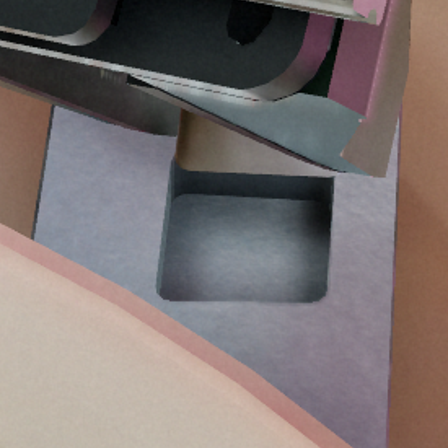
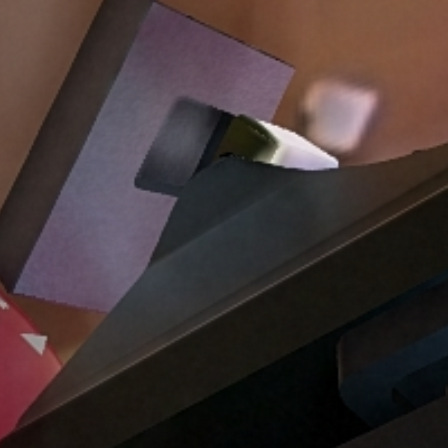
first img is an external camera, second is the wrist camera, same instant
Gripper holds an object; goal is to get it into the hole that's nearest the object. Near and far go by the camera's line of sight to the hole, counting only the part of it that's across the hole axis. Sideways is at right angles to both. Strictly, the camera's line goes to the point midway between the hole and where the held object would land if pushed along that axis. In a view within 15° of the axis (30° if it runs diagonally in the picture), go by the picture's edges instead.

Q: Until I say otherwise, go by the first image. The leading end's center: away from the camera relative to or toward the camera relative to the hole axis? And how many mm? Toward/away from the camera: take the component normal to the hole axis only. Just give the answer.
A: 3.6 mm away

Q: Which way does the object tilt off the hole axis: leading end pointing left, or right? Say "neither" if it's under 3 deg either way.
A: left

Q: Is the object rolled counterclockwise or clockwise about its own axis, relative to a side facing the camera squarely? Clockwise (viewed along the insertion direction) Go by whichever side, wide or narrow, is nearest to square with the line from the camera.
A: counterclockwise
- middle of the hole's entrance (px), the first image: (246, 227)
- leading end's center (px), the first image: (265, 100)
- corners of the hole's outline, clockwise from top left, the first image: (171, 145), (336, 158), (326, 312), (154, 298)
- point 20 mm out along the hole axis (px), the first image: (251, 122)
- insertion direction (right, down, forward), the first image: [0.05, 0.65, 0.76]
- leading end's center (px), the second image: (245, 170)
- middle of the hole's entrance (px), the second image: (189, 151)
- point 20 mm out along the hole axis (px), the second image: (234, 185)
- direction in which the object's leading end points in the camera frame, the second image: [-0.57, -0.27, 0.78]
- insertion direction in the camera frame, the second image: [-0.53, -0.23, 0.82]
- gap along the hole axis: 19.6 mm
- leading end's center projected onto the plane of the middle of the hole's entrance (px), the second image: (201, 138)
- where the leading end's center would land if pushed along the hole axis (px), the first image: (260, 203)

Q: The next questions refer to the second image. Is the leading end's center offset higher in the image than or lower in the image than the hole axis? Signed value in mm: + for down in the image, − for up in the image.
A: -3.9

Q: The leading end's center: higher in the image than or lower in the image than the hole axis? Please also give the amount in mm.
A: 3.9 mm higher

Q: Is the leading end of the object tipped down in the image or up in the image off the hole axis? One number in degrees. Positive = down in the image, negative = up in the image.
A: -0.3
